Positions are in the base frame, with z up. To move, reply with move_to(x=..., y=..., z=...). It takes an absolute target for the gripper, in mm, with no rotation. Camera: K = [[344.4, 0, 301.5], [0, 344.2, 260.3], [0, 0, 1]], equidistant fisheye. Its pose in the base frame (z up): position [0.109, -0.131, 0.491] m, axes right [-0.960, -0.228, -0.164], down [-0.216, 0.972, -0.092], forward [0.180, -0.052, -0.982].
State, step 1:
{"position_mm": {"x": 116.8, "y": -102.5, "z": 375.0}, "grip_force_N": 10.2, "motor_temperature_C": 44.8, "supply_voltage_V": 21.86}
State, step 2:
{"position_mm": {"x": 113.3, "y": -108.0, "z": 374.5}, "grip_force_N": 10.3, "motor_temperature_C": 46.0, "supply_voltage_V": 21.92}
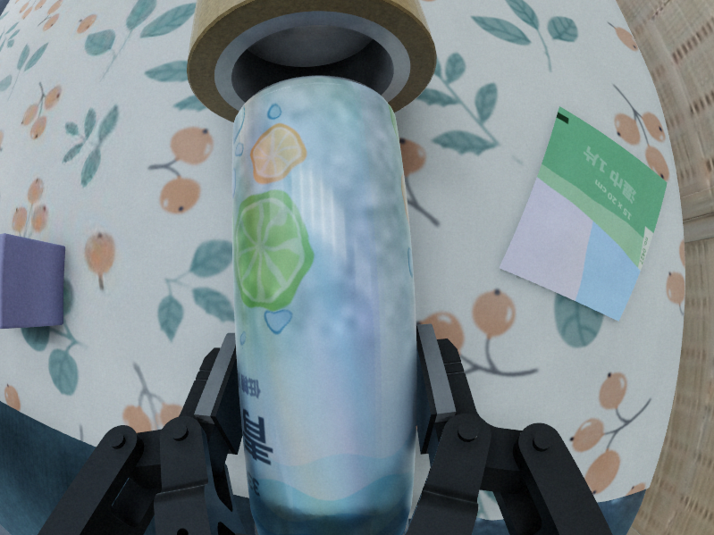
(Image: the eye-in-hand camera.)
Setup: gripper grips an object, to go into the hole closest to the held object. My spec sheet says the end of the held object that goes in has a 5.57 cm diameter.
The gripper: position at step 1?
{"x": 116.8, "y": -102.5, "z": 375.0}

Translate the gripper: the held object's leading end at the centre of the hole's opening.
move_to(x=115.6, y=-120.0, z=379.0)
